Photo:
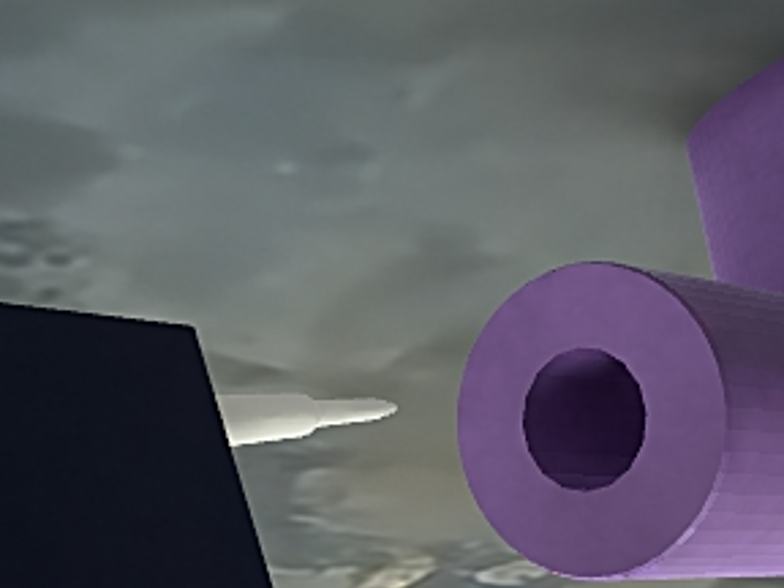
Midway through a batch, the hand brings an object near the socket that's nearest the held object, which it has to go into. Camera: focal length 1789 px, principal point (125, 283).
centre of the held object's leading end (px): (393, 407)
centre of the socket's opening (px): (582, 419)
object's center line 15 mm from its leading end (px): (253, 418)
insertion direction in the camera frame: [0.74, 0.09, 0.66]
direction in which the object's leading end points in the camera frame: [0.78, -0.01, 0.63]
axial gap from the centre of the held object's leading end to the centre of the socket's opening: 18.3 mm
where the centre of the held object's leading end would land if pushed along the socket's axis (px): (532, 417)
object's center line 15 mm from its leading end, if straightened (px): (260, 397)
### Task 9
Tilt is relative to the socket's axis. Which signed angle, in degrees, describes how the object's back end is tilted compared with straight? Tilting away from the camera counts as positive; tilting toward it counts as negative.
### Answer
+3°
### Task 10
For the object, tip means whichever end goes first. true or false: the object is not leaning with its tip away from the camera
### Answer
true
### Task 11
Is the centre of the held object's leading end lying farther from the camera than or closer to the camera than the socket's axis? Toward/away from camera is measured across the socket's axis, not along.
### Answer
farther
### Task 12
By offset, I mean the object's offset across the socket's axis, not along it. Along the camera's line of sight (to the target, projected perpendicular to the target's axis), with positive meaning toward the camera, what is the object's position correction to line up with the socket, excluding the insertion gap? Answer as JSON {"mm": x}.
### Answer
{"mm": 4.9}
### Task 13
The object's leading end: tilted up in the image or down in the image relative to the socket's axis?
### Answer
up
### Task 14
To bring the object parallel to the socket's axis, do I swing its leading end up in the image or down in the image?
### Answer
down
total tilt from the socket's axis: 7 degrees
